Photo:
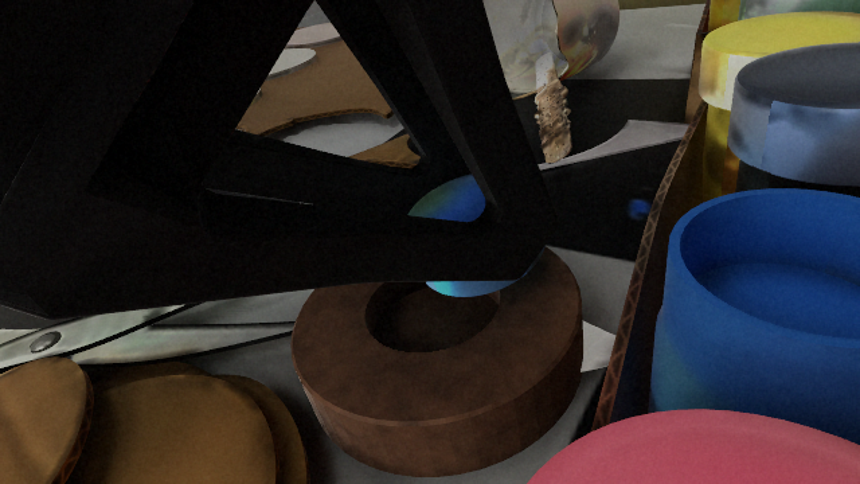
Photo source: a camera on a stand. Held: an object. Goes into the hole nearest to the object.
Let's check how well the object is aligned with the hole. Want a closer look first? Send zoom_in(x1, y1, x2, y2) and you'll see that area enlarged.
zoom_in(320, 140, 660, 480)
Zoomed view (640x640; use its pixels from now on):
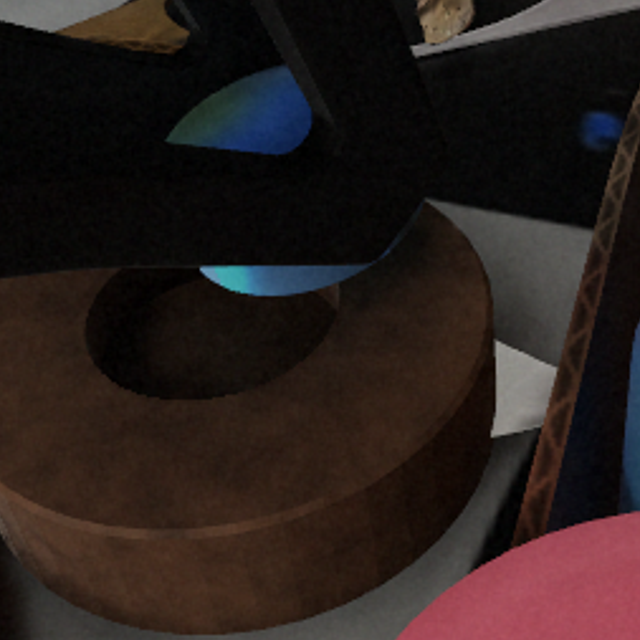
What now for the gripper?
Tilt the object's tail end 9.1 deg right and 2.6 deg farther from the camera, pivoting on its leading end. Move the object 12.8 mm left and 8.4 mm closer to the camera. Then slide it straight in.
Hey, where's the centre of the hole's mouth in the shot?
(210, 305)
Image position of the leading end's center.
(304, 209)
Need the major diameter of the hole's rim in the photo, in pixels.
259 px
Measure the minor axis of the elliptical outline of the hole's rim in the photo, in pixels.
164 px
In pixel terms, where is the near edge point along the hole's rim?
(221, 396)
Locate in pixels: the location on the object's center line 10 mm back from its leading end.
(279, 143)
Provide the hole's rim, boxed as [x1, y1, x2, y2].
[84, 228, 339, 400]
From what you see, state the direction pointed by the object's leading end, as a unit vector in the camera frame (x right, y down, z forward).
[0.34, 0.76, 0.56]
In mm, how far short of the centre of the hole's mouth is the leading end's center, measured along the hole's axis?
4.6 mm
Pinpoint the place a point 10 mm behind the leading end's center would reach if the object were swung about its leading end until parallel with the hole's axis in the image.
(292, 137)
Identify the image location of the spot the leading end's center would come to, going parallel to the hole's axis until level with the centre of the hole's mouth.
(309, 241)
